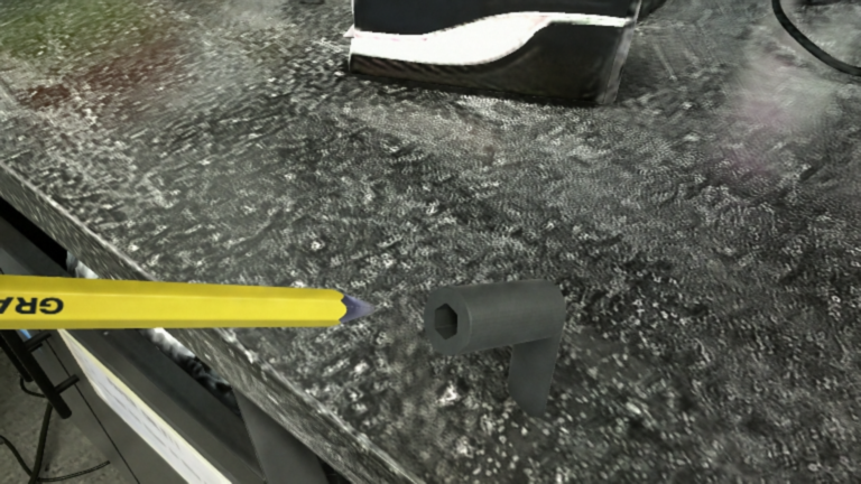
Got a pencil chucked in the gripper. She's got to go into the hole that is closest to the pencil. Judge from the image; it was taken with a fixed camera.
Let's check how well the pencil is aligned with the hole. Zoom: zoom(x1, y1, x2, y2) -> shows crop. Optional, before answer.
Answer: zoom(240, 170, 510, 440)
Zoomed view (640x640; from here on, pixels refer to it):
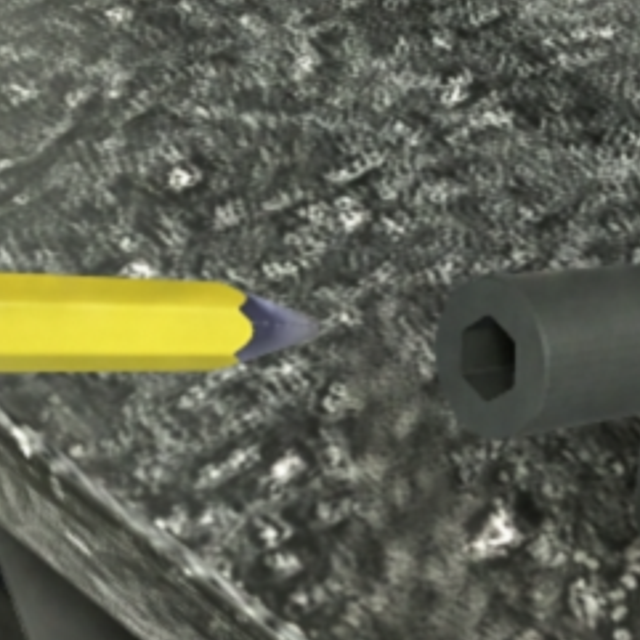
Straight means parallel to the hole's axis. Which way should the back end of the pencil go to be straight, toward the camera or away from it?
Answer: Away from the camera, by 5°.
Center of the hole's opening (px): x=487, y=358
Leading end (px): x=316, y=328
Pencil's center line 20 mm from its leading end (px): x=130, y=324
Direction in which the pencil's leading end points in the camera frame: [0.70, 0.09, 0.71]
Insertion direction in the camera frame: [0.75, -0.01, 0.67]
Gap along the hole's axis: 20.4 mm
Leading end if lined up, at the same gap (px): x=325, y=381
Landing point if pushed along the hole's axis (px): x=478, y=310
